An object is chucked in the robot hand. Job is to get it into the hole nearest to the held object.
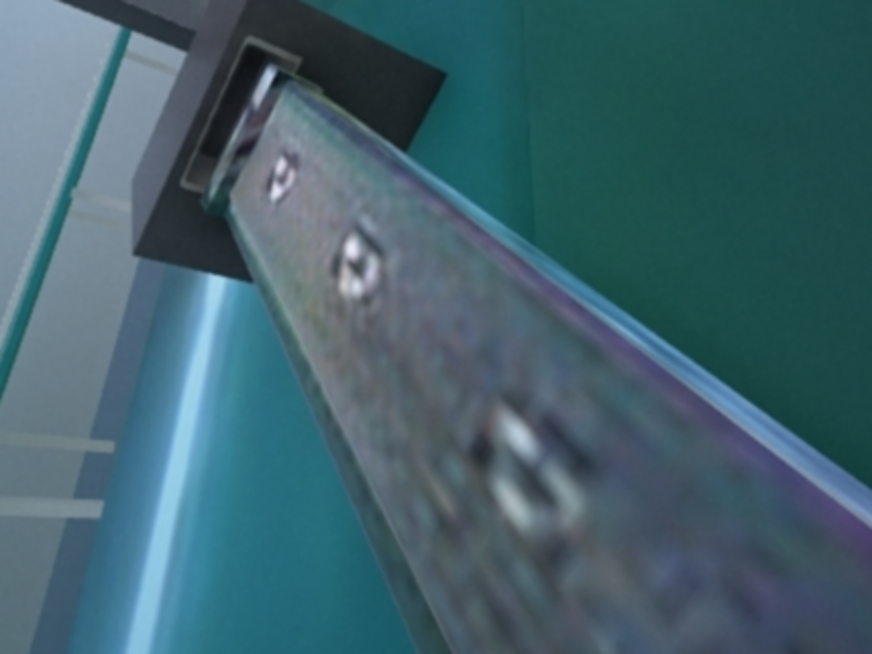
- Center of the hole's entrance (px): (240, 122)
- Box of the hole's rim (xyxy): [183, 41, 297, 196]
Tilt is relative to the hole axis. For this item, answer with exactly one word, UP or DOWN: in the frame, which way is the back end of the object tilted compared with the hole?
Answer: DOWN
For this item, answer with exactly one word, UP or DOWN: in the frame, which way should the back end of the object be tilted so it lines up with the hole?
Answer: UP
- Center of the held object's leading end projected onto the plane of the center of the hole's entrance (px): (250, 133)
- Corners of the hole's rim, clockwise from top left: (246, 41), (297, 63), (233, 196), (183, 181)
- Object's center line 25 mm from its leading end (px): (292, 190)
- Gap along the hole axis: 5.9 mm
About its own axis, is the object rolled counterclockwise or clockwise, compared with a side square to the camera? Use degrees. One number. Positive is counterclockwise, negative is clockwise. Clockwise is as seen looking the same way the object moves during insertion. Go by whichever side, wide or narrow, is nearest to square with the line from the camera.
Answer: +29.2
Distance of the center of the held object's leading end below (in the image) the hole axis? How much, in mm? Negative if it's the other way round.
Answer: +3.4
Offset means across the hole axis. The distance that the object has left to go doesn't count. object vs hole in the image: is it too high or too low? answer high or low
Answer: low
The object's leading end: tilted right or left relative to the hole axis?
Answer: Left
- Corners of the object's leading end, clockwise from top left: (267, 62), (314, 83), (245, 214), (198, 200)
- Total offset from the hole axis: 4.4 mm
